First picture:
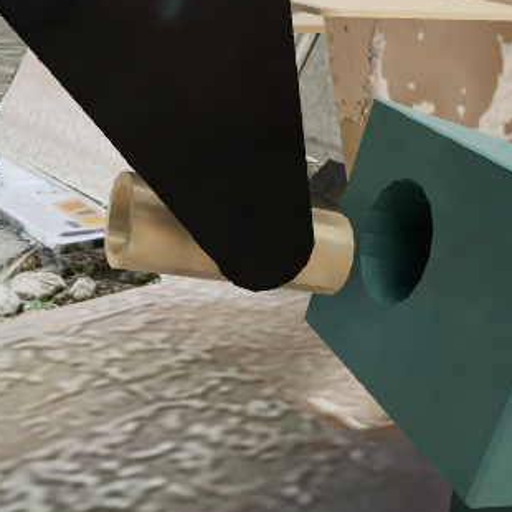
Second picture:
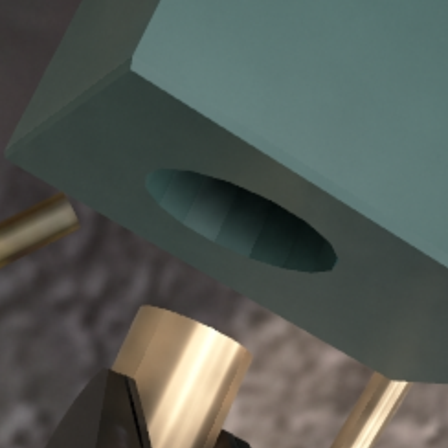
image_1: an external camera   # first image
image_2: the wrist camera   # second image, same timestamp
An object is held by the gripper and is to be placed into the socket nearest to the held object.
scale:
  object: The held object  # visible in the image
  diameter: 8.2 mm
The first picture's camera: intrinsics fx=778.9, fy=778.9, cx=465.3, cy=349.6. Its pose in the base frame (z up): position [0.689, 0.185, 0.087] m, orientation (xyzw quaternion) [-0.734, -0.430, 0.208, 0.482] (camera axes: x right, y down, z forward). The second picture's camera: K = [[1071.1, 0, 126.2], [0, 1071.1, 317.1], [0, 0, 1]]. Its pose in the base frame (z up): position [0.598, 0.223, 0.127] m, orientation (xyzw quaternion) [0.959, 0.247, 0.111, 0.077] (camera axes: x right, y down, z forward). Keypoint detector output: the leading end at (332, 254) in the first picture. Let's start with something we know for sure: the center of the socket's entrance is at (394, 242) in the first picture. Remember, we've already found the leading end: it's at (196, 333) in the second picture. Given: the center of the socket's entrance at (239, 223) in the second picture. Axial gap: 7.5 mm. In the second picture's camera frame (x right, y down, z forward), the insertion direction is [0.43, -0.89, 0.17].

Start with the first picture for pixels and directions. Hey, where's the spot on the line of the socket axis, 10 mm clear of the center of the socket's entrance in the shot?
(311, 225)
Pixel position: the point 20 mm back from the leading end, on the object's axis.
(127, 221)
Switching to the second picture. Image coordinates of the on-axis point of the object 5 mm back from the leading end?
(165, 400)
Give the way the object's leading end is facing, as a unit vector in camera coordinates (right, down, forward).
[0.42, -0.90, 0.15]
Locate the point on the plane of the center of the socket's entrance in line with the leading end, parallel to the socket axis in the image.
(241, 235)
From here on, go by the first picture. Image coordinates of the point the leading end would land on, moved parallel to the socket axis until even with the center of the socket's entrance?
(393, 265)
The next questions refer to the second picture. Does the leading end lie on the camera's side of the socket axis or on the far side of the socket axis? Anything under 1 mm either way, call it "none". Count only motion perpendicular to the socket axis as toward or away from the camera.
Far side
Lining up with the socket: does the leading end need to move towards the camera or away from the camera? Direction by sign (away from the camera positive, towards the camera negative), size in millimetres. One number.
-2
